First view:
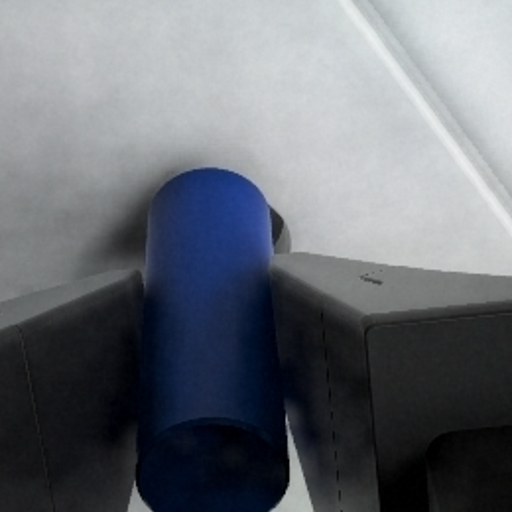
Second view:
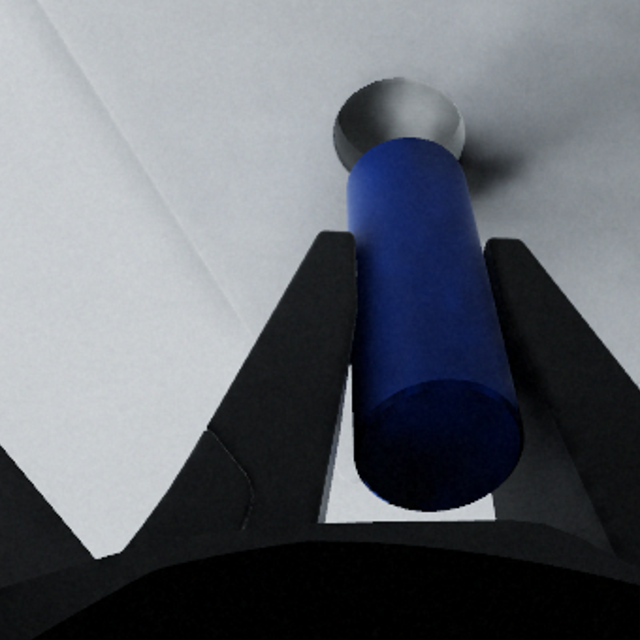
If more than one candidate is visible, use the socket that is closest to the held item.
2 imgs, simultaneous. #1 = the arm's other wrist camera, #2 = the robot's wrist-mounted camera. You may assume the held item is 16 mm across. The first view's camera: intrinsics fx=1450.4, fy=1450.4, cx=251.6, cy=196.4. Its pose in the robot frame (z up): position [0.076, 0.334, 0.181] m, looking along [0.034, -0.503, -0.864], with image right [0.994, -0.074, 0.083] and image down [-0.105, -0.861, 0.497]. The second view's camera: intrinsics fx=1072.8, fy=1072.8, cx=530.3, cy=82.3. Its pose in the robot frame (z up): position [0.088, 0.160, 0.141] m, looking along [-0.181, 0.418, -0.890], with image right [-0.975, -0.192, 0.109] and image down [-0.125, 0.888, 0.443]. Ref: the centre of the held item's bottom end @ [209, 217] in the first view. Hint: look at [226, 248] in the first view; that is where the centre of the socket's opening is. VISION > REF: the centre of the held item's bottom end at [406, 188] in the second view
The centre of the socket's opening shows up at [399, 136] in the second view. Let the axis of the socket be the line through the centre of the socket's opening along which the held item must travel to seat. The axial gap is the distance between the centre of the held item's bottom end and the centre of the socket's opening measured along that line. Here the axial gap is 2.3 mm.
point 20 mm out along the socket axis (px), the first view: [237, 334]
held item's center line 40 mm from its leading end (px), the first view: [212, 420]
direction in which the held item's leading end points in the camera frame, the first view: [-0.03, -0.54, 0.84]
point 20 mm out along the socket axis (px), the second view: [399, 220]
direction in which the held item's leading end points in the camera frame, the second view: [-0.17, -0.41, 0.90]
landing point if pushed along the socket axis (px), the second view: [406, 179]
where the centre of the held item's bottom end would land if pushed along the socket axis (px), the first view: [208, 209]
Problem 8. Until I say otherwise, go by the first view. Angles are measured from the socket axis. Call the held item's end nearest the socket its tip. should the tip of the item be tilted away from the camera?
yes
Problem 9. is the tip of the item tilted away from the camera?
no
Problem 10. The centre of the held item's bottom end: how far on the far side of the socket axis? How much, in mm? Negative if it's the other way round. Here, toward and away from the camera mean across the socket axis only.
-6.5
